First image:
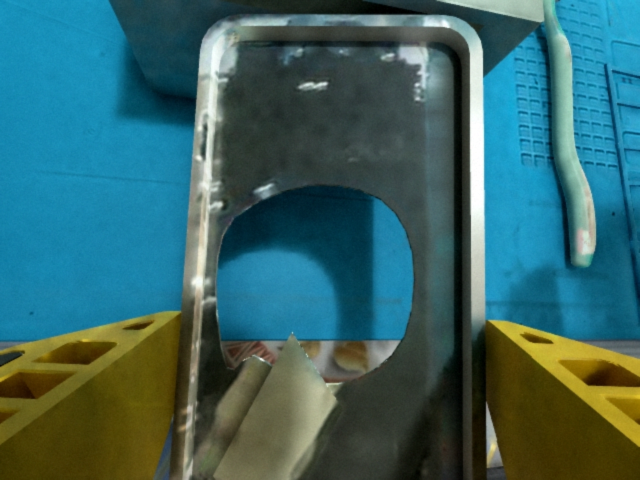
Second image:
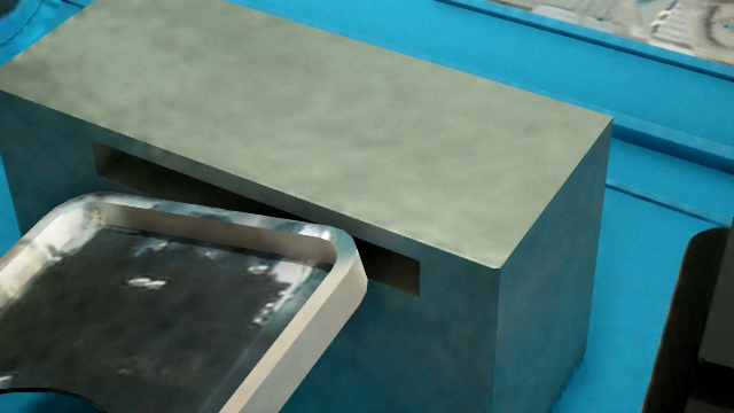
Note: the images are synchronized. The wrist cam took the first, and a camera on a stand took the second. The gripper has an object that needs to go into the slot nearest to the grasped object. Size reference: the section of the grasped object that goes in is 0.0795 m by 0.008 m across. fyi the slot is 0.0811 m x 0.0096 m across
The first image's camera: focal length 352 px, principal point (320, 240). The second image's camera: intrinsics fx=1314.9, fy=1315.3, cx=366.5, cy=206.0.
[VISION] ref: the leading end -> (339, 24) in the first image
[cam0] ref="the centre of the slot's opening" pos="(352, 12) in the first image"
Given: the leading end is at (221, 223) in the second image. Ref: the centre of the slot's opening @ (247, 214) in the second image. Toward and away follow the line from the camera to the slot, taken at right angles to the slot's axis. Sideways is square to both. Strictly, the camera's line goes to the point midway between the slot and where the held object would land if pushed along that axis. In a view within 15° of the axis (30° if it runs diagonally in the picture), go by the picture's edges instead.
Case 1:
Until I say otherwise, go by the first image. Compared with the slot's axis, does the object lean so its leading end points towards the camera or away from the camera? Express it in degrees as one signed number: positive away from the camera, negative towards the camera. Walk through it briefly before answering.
If it were straight, the object would be seen about 49° from end-on
It's seen about 53° from end-on
Its rear end leans 53 - 49 = 4° away from the camera, so its leading end points towards the camera
Answer: -4
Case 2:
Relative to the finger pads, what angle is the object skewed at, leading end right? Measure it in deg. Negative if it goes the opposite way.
1
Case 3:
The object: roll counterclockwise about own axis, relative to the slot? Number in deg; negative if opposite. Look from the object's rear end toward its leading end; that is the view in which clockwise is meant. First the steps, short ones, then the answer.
Across its leading end, its midline runs from (226, 24) to (456, 25)
Matched to the slot, that would run from (221, 3) to (445, 42)
So it's rolled about 13° counterclockwise
Answer: 13
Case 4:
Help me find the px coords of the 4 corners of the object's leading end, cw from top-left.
(222, 14), (461, 14), (452, 34), (230, 33)
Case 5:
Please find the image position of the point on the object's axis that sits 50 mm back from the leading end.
(334, 190)
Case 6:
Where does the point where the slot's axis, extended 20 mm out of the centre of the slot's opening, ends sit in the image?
(351, 73)
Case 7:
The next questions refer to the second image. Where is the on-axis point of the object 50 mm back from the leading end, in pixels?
(66, 394)
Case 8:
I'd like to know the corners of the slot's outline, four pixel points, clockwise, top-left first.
(90, 139), (419, 261), (419, 297), (97, 174)
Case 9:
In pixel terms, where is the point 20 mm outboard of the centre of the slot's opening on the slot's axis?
(189, 271)
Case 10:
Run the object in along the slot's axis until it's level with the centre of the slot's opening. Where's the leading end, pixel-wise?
(232, 211)
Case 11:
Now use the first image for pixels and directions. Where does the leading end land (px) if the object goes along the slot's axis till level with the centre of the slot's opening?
(340, 12)
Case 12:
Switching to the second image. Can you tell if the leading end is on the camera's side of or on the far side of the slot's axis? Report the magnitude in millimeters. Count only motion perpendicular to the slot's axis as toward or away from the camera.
Far side, 2.8 mm
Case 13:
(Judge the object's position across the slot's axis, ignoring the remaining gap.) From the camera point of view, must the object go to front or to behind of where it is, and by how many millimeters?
To front, 2.8 mm
